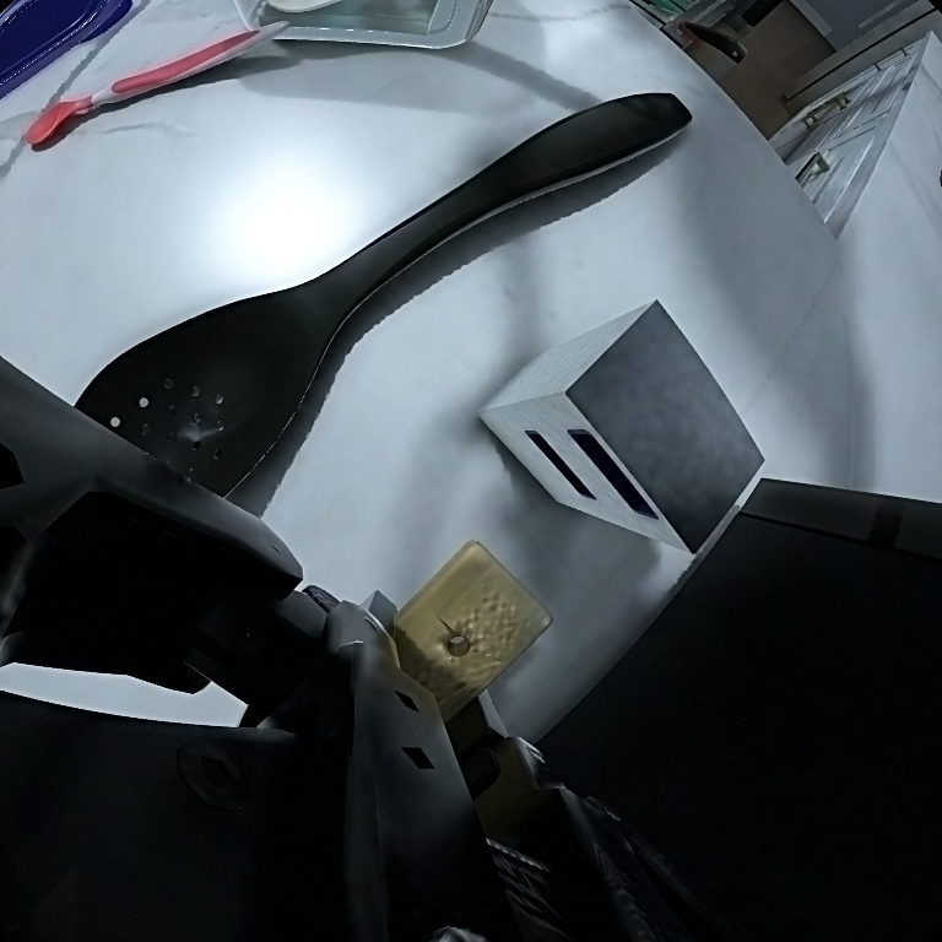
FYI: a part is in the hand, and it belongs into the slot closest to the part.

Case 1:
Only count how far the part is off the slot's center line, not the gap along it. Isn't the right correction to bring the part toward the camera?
No
